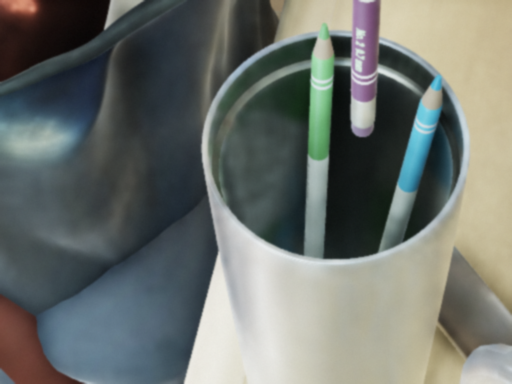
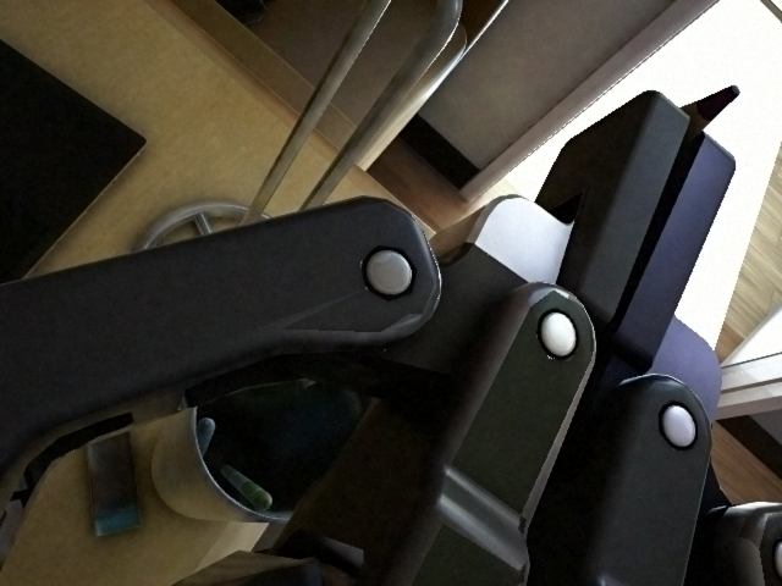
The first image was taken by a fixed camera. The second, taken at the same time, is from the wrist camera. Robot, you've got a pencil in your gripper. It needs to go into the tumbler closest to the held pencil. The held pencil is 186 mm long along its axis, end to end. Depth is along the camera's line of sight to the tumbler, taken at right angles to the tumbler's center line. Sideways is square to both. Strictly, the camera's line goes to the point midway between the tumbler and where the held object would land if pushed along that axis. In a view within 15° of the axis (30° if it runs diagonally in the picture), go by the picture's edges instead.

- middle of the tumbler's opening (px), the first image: [335, 142]
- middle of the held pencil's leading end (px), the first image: [362, 129]
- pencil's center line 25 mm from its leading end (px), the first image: [363, 83]
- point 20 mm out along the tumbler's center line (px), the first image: [335, 108]
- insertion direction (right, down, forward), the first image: [0.04, 0.45, 0.89]
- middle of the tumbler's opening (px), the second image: [291, 419]
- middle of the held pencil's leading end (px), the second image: [301, 380]
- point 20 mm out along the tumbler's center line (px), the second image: [307, 411]
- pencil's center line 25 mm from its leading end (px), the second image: [323, 365]
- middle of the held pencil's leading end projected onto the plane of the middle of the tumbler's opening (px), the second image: [284, 392]
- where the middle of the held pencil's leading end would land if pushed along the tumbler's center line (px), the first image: [361, 168]

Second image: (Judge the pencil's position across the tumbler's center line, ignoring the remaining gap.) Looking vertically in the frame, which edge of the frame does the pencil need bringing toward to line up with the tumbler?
The bottom edge

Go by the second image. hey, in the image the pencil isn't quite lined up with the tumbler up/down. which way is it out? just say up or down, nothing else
up

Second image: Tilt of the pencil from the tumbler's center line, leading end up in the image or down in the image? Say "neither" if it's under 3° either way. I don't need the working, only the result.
neither
